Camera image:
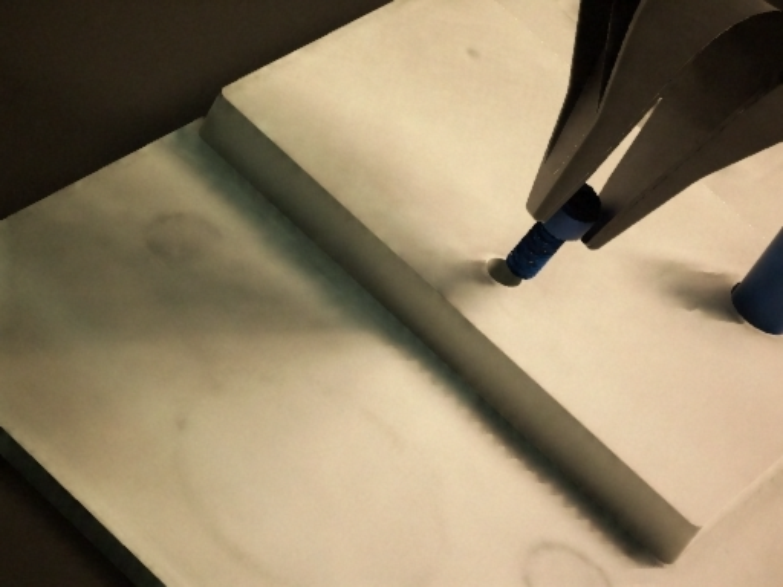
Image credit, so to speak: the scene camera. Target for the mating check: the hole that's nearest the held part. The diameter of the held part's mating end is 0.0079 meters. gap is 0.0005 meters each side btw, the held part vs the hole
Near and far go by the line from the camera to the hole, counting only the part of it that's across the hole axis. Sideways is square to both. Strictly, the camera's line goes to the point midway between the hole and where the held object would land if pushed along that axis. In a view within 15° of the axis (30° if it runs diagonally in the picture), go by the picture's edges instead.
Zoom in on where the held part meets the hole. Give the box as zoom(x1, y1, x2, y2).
zoom(440, 130, 620, 310)
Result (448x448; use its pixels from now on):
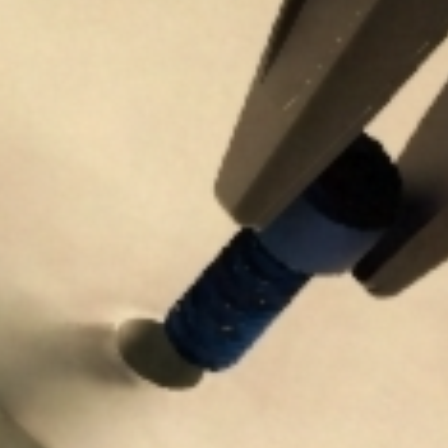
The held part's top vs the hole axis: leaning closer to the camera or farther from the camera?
closer
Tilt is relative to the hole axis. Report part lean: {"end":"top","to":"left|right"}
{"end":"top","to":"right"}
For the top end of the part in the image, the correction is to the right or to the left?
left
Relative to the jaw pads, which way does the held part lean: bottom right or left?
right
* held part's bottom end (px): (200, 339)
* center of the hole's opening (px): (159, 352)
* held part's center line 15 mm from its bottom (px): (278, 251)
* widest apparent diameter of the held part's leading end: 87 px
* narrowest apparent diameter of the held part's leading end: 60 px
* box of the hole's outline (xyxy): [116, 317, 202, 388]
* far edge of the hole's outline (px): (175, 329)
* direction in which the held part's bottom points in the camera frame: [-0.44, 0.53, 0.73]
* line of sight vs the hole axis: 54°
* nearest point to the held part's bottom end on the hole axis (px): (175, 329)
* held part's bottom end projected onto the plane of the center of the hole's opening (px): (184, 363)
